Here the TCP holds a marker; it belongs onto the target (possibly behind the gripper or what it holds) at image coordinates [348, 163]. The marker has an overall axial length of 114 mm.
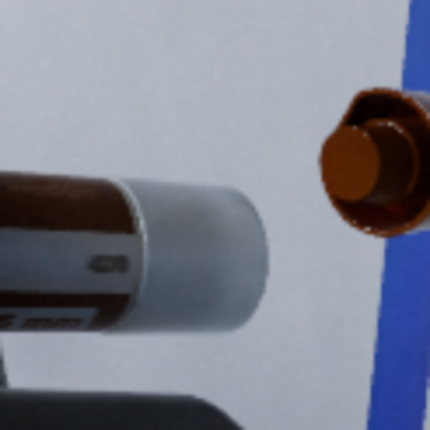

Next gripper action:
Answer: Swing the marker's tail end 6° toward the bottom of the picture and 4° nearer to the camera, pivoting on its leading end. Move the marker 10 mm toward the top of the picture and 7 mm nearer to the camera. Then push it straight on.

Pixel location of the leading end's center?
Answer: [220, 258]

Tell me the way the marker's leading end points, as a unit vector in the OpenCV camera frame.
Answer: [0.92, 0.08, 0.39]

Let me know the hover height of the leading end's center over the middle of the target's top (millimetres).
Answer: 16

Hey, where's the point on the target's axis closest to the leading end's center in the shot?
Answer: [251, 167]

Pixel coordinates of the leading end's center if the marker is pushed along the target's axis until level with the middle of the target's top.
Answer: [314, 249]

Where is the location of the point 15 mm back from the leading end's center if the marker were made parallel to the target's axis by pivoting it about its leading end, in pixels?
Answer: [118, 268]

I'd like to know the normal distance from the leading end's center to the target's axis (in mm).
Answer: 12
